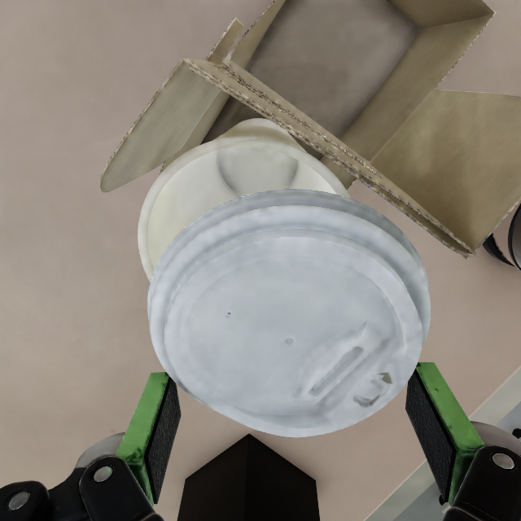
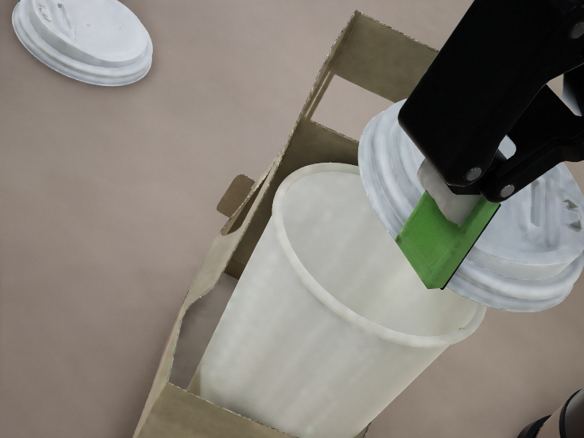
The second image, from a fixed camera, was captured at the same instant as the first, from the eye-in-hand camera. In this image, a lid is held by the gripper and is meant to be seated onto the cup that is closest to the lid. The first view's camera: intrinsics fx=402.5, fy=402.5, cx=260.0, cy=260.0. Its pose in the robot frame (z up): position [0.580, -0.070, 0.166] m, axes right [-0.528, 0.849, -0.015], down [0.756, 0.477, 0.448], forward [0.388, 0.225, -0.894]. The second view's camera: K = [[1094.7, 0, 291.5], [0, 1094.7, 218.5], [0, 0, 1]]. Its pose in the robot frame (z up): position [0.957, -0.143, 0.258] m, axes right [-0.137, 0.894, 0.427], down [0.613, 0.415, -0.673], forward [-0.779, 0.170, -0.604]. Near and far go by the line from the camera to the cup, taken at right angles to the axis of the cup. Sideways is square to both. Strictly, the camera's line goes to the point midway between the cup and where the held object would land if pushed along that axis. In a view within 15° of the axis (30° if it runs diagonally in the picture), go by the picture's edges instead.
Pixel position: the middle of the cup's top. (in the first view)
(250, 252)
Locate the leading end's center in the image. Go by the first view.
(287, 319)
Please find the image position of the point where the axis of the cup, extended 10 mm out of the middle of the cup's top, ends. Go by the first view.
(249, 263)
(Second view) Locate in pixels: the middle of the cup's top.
(385, 245)
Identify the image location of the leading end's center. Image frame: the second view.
(470, 204)
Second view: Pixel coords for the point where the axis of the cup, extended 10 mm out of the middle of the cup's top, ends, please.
(398, 227)
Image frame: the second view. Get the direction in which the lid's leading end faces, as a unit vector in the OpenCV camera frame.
[-0.47, 0.61, 0.64]
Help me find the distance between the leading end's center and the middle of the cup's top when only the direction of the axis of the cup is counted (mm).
33.1 mm
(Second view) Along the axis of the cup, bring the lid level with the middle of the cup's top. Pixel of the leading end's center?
(423, 264)
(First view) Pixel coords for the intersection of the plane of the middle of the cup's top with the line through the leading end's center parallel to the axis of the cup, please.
(283, 272)
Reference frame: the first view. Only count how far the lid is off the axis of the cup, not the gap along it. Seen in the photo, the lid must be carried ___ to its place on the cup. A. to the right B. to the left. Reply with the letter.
B
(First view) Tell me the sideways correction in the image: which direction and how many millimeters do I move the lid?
Left, 13.4 mm
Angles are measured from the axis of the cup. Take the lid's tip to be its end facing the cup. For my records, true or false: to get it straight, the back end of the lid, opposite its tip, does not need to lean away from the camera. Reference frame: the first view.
True
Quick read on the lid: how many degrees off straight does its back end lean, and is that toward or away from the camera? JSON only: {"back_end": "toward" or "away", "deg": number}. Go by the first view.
{"back_end": "away", "deg": 5}
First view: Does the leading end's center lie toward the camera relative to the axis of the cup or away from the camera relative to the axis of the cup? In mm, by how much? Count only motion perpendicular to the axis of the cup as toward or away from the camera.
away, 9.3 mm
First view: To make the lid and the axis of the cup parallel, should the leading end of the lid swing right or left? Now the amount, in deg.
right, 1°
